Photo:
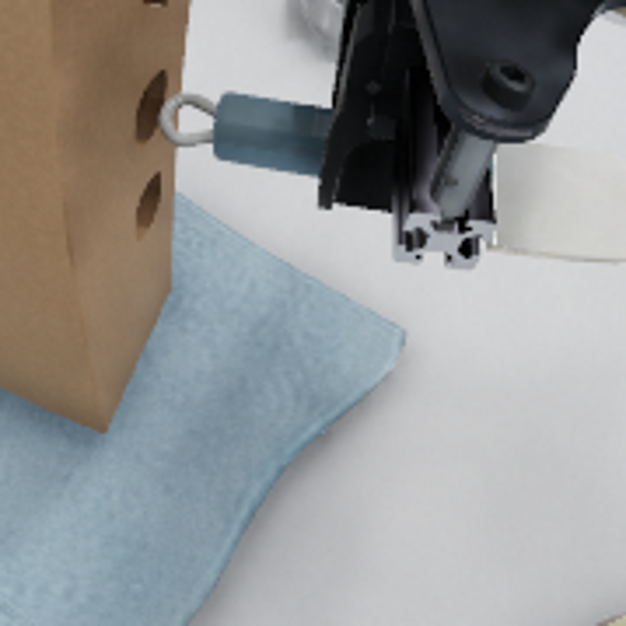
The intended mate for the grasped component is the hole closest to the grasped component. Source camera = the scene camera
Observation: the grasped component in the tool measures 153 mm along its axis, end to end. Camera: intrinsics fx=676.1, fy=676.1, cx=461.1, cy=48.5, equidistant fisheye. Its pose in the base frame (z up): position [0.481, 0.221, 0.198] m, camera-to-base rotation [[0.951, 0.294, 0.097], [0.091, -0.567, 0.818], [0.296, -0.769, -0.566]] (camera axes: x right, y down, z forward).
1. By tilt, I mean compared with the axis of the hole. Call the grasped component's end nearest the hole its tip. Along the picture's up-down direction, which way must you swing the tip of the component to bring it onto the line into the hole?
Upward
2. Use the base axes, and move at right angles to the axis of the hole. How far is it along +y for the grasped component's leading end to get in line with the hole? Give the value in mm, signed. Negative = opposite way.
0
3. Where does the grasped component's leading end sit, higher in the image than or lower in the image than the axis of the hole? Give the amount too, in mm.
0 mm
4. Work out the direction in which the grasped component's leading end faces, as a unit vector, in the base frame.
[-0.99, -0.16, -0.03]
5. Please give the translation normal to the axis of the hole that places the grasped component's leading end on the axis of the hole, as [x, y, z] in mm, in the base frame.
[0.0, 0.1, 0.1]
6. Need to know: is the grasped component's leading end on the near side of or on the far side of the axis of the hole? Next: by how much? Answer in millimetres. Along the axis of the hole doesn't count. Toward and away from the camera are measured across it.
Hard to tell from this view: somewhere between 5 mm to the near side and 5 mm to the far side. A closer look or another angle would help.
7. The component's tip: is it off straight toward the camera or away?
Toward, by 5°.
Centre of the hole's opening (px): [151, 109]
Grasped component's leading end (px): [159, 113]
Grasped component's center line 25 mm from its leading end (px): [275, 135]
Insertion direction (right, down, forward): [-0.95, -0.29, -0.10]
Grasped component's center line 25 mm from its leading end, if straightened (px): [270, 151]
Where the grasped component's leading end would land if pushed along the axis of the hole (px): [150, 110]
